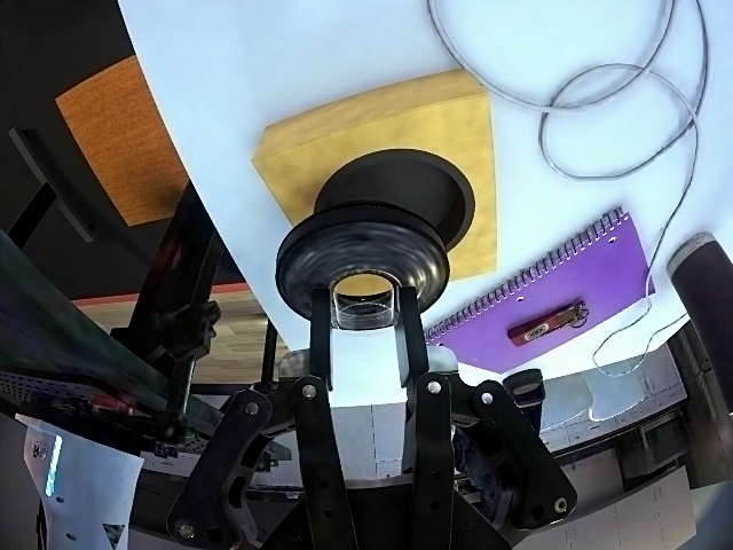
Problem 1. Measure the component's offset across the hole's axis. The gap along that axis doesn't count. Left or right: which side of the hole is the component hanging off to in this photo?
left

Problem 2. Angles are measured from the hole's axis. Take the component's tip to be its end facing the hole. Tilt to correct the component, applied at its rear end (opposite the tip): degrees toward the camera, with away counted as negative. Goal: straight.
-2°

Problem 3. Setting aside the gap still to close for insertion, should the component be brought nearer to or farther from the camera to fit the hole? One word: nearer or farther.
farther
